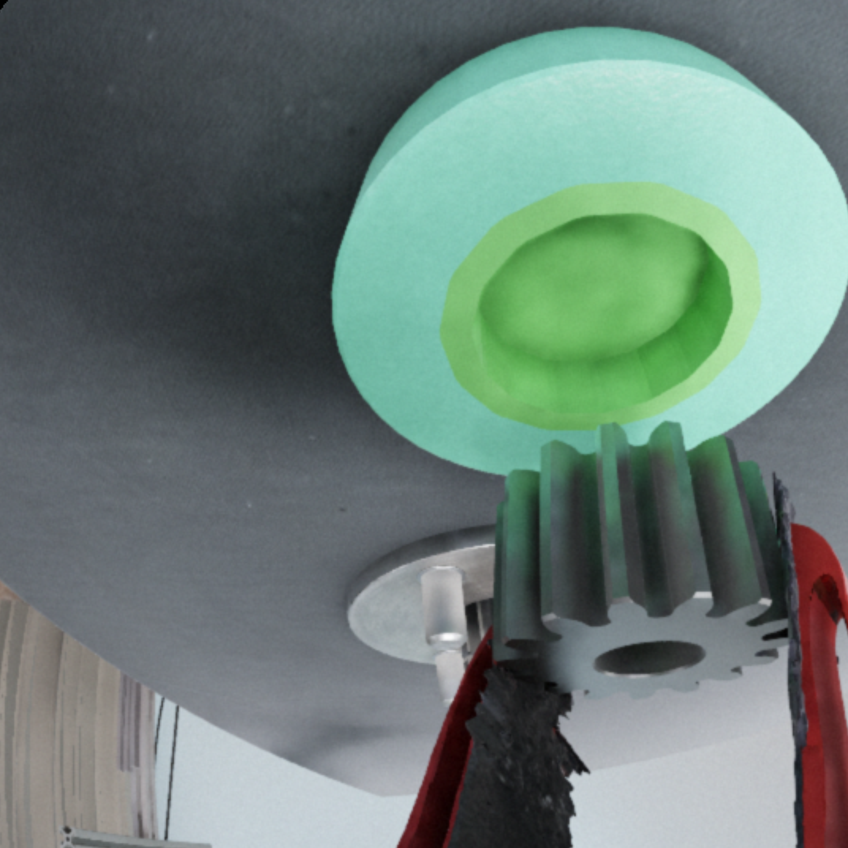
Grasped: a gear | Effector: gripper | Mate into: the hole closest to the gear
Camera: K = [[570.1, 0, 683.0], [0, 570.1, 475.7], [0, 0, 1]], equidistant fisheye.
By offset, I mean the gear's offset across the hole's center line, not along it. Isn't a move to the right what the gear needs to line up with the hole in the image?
Yes

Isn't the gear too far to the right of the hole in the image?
No

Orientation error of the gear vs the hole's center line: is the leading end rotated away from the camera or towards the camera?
Away

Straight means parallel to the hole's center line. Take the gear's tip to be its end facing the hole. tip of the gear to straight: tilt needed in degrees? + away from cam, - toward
-5°

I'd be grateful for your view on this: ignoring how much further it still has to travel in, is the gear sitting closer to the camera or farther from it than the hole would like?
farther

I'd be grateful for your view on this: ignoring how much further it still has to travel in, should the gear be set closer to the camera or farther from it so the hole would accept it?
closer

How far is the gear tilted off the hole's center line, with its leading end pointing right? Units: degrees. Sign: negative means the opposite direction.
+7

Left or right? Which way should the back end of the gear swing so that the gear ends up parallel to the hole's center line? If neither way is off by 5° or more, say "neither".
Right

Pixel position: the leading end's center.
(632,508)

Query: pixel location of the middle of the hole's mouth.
(606,327)

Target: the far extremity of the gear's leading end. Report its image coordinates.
(648,568)

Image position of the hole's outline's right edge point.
(733,298)

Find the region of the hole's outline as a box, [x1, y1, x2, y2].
[473, 213, 732, 413]

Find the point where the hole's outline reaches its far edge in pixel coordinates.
(625,408)

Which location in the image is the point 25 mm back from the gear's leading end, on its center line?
(649,659)

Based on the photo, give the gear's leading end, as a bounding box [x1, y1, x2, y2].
[499, 419, 762, 570]

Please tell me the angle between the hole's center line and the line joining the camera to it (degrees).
43°

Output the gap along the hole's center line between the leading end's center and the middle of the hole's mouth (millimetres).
29.7 mm

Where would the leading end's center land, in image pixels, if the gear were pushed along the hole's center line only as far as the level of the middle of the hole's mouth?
(598,374)
